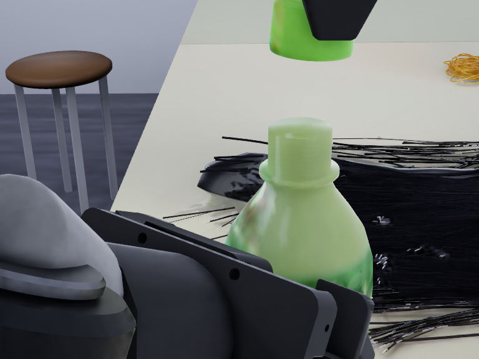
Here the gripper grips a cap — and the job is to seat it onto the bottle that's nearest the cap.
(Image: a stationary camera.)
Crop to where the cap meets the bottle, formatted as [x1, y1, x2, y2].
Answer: [220, 0, 380, 160]
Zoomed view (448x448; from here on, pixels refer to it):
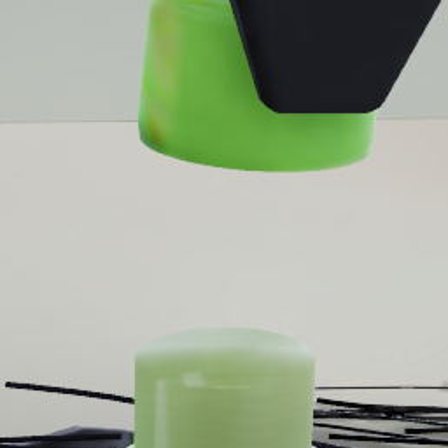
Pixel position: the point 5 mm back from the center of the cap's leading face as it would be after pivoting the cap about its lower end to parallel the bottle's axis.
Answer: (255, 103)
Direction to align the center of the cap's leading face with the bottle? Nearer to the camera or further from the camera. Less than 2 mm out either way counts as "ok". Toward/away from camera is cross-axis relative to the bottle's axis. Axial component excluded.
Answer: ok
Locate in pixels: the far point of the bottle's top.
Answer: (226, 325)
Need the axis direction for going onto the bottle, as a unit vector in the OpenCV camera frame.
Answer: [0.02, 0.90, 0.43]
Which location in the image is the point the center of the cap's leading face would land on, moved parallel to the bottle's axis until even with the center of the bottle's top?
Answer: (249, 355)
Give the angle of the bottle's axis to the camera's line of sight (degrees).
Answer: 68.7
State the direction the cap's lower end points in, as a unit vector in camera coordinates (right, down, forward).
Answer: [-0.04, 0.91, 0.41]
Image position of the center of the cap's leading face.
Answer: (254, 142)
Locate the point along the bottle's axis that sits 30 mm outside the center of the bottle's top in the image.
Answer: (228, 138)
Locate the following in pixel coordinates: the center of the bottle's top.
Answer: (225, 357)
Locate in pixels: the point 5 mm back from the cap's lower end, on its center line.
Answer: (257, 103)
